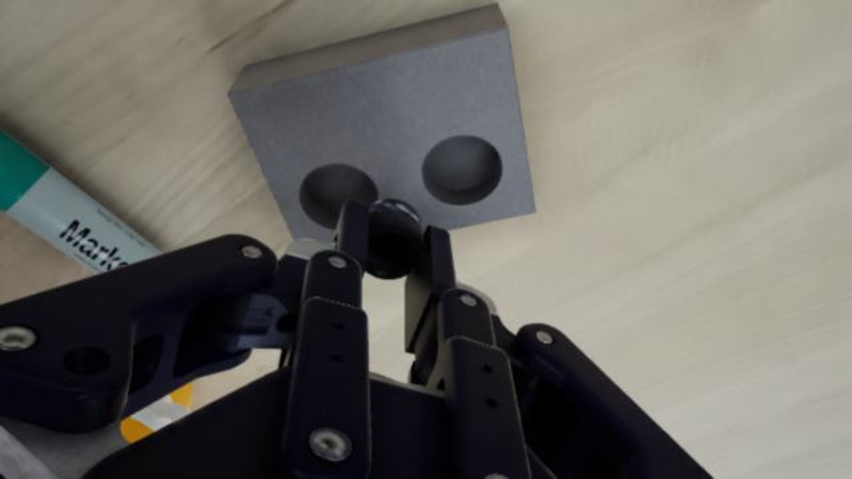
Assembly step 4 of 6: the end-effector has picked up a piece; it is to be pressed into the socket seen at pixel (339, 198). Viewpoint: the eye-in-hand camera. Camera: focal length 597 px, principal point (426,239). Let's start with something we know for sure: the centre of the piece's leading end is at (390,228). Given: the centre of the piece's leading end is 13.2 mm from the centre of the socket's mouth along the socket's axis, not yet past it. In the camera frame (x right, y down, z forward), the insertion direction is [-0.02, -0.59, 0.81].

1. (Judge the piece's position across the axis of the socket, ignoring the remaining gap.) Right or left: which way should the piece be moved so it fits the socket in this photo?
left
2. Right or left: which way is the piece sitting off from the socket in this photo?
right
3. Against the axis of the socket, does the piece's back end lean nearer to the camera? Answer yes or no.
yes
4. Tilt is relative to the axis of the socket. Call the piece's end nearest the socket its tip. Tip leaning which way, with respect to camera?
Away from the camera.
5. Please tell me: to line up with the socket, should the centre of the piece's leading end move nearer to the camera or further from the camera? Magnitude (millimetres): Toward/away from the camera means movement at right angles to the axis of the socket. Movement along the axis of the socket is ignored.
nearer, 0.5 mm
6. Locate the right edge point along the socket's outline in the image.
(378,202)
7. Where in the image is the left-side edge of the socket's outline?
(298,193)
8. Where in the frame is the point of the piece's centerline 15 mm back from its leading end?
(389,250)
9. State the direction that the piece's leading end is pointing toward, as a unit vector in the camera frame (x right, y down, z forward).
[-0.03, -0.45, 0.89]
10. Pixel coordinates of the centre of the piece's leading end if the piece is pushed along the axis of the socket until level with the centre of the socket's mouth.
(391,205)
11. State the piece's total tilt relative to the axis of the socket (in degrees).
9°
